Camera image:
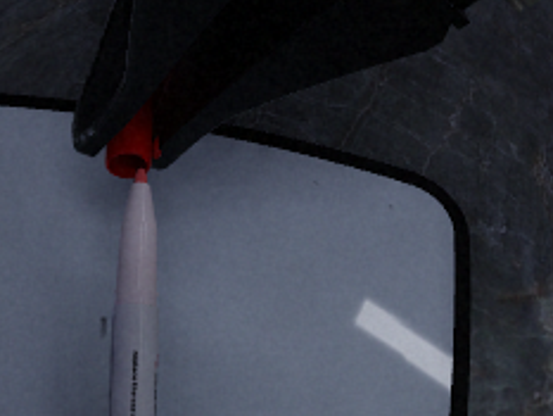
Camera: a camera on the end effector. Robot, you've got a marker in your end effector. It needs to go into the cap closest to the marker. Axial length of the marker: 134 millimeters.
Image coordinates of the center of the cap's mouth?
(127, 165)
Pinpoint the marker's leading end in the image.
(141, 168)
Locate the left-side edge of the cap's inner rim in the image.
(108, 165)
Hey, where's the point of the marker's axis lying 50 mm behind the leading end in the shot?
(133, 388)
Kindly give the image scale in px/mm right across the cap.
4.4
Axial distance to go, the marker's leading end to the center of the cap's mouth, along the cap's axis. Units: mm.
3.8 mm
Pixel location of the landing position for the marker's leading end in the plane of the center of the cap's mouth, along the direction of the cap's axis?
(141, 156)
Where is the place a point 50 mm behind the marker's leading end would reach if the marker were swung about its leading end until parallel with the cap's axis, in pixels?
(134, 374)
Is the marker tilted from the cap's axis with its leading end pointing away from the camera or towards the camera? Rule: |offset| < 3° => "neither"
towards
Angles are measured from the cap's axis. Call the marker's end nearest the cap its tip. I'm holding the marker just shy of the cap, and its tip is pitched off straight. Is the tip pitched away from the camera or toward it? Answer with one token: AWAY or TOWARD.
TOWARD
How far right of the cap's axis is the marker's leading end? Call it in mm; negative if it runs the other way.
3.0
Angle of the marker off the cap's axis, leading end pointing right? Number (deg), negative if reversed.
0
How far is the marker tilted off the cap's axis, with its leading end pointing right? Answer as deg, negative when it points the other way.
0
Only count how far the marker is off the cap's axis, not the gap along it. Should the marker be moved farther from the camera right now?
Yes
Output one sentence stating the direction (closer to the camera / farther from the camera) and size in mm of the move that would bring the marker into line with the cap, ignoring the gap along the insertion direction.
Move it 3.7 mm farther from the camera.
